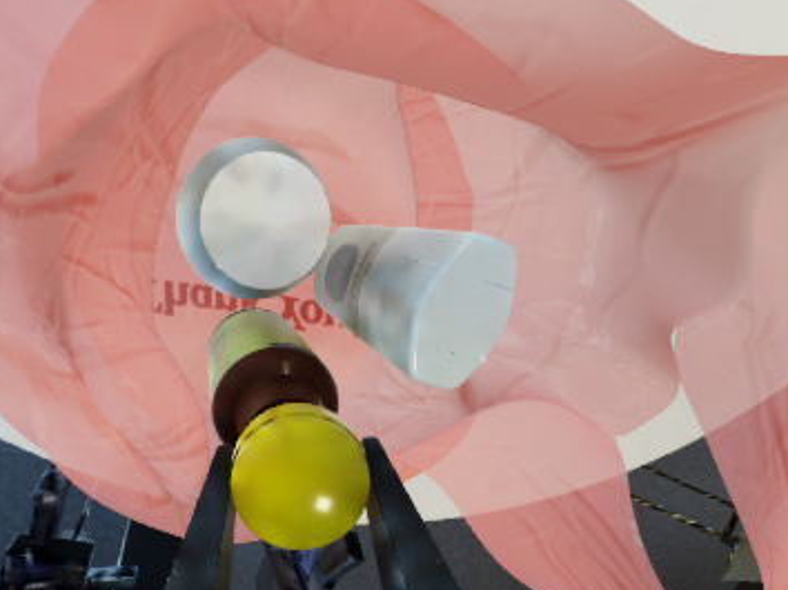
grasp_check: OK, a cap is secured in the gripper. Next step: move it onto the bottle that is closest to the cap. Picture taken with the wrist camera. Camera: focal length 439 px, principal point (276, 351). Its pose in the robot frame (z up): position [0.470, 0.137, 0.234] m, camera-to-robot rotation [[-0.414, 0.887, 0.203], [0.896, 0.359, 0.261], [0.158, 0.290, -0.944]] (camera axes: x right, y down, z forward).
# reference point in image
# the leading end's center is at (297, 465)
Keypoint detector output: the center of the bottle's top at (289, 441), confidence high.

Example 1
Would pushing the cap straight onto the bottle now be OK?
Not yet. Tilt the cap's rear end 6° right and 10° away from the camera, pivoting on its leading end. Shift the cap 2.5 mm toward the camera. Then guide it straight on.

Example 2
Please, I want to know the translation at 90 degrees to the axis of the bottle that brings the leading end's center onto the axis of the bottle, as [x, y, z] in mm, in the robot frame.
[-2.0, -1.5, 0.0]

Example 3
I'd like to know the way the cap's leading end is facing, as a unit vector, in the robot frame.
[0.06, 0.19, -0.98]

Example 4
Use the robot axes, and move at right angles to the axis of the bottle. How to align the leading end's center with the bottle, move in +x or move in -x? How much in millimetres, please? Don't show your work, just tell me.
-x, 2.0 mm

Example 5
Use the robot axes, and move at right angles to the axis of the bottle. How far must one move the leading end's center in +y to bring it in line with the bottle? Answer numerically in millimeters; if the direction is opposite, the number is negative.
-1.5

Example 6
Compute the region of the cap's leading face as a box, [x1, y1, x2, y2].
[233, 403, 362, 524]

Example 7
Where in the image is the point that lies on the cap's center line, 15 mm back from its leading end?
(300, 488)

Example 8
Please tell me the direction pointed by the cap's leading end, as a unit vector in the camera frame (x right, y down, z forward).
[-0.01, -0.16, 0.99]

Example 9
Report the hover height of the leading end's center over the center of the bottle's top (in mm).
10.5 mm

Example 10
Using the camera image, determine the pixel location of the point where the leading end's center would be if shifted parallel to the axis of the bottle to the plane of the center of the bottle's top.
(291, 448)

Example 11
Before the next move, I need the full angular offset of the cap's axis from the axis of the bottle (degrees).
12°
